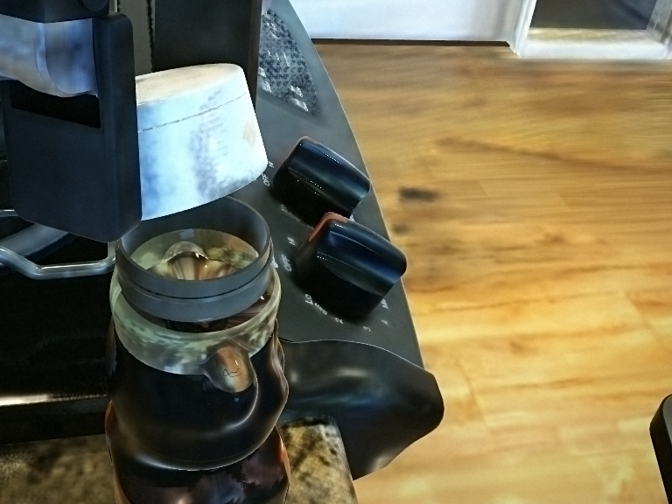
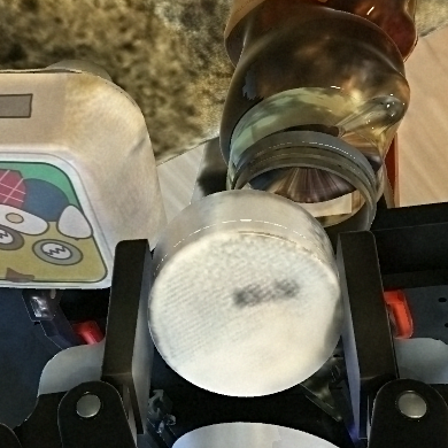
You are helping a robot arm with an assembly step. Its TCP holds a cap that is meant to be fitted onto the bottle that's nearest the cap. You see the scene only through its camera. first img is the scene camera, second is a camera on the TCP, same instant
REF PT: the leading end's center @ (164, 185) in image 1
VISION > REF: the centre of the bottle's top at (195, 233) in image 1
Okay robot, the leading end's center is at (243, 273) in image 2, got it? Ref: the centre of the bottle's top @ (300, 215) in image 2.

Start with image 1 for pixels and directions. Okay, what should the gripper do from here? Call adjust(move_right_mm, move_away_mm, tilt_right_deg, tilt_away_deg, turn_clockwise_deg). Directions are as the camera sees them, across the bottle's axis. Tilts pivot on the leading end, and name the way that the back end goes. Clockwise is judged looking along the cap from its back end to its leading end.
adjust(5.9, 9.6, 13, -19, 0)
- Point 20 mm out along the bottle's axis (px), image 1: (194, 155)
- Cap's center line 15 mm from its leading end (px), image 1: (143, 109)
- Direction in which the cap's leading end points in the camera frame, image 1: [0.19, 0.91, 0.37]
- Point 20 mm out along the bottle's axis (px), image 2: (293, 280)
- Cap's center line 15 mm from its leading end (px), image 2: (244, 308)
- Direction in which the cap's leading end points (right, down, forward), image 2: [0.06, -0.42, 0.91]
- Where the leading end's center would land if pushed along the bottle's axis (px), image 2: (253, 211)
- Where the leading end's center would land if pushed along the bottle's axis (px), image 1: (168, 261)
